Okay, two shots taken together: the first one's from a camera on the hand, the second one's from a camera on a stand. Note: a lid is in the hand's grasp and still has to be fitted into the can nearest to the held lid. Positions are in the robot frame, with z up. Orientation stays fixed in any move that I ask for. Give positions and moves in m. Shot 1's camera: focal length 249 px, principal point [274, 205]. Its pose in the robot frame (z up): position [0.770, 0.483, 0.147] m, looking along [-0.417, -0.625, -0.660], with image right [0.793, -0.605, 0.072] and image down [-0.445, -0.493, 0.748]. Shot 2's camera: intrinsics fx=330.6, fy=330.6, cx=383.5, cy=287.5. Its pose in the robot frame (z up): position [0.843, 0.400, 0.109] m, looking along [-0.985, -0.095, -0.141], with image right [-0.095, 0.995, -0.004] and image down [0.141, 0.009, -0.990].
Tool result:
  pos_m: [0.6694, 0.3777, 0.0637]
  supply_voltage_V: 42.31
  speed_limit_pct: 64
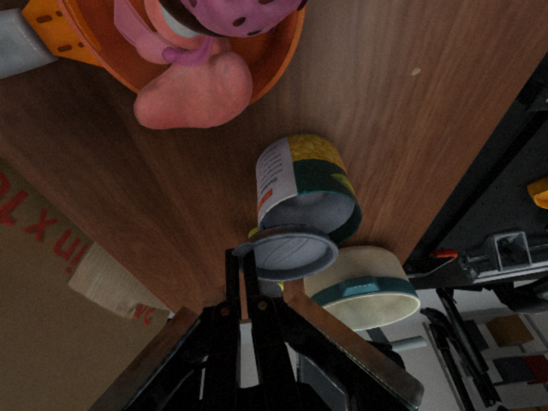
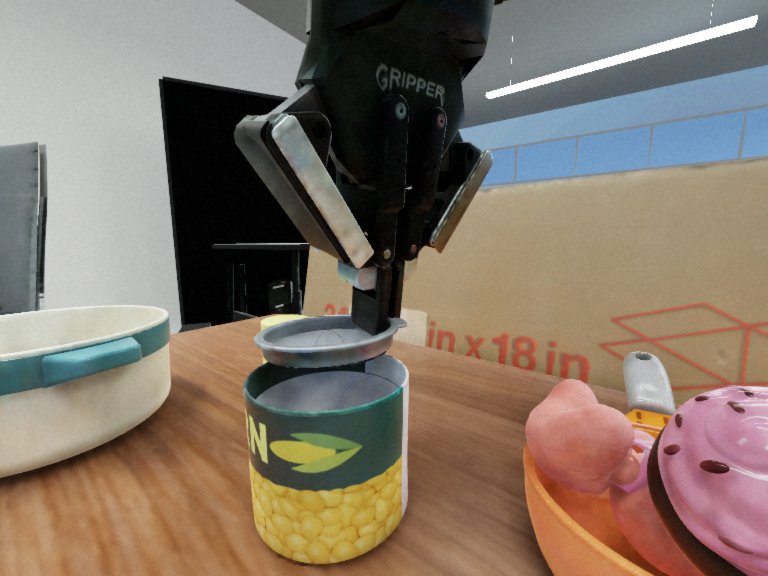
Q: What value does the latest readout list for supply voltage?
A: 42.31 V

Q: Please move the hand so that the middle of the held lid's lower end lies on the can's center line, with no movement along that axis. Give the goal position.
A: [0.6931, 0.3837, 0.0637]

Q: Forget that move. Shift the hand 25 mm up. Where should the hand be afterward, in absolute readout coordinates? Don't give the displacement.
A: [0.6694, 0.3777, 0.0887]
